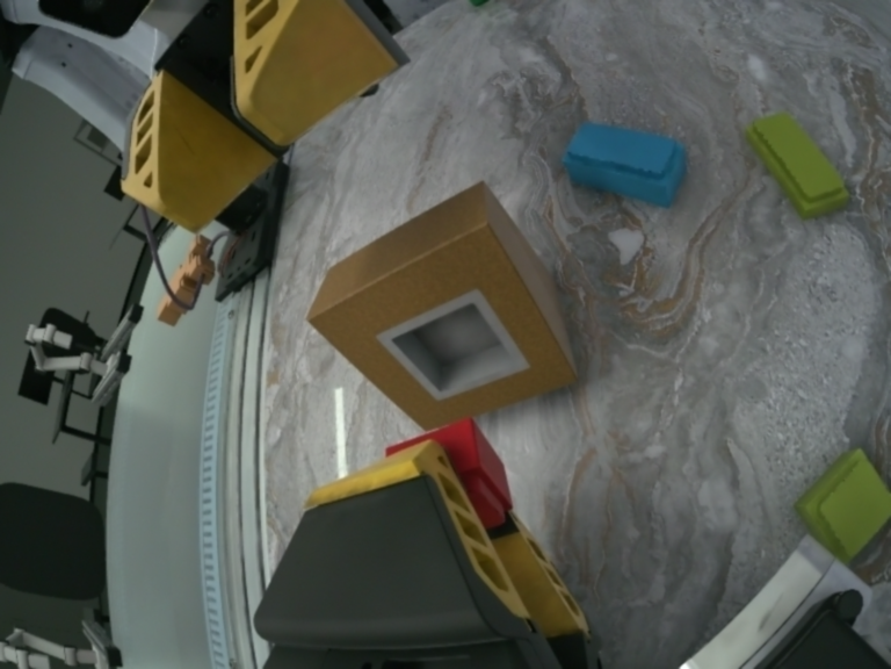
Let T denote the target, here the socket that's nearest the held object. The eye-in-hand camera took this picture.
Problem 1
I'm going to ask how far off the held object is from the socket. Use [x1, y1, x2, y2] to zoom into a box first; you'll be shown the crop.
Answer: [280, 190, 610, 520]
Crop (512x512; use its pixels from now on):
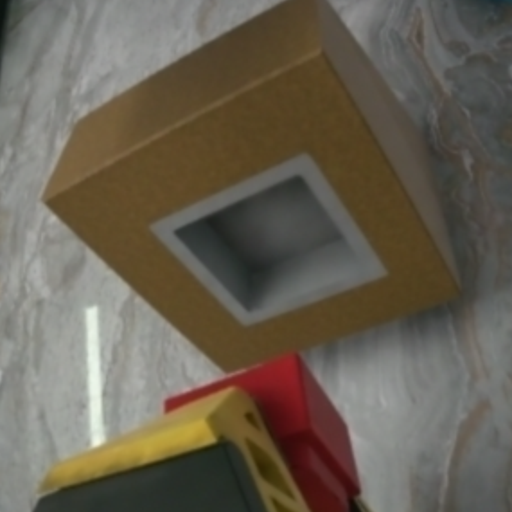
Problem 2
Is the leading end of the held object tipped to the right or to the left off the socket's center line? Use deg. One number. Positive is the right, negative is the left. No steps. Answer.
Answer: -7
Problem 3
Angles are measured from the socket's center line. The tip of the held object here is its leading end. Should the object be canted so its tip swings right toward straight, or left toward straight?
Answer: Right
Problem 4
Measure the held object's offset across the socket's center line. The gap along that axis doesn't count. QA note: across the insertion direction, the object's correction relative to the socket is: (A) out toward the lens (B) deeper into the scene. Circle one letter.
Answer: A
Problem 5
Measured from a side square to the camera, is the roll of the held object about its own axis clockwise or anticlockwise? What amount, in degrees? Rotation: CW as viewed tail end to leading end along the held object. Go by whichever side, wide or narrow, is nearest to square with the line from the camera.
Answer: Anticlockwise, 22°
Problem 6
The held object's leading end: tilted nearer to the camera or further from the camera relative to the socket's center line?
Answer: Further
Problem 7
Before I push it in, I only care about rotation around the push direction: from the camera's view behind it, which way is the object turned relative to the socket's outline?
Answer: Clockwise
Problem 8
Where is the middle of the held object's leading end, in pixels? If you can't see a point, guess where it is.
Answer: (259, 415)
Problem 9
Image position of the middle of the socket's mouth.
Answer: (271, 251)
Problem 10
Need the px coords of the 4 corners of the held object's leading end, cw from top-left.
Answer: (162, 399), (297, 350), (348, 426), (229, 466)
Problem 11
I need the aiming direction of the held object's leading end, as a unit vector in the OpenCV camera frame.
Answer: [-0.08, -0.59, 0.81]
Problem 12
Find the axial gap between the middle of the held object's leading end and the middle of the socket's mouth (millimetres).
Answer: 37.7 mm
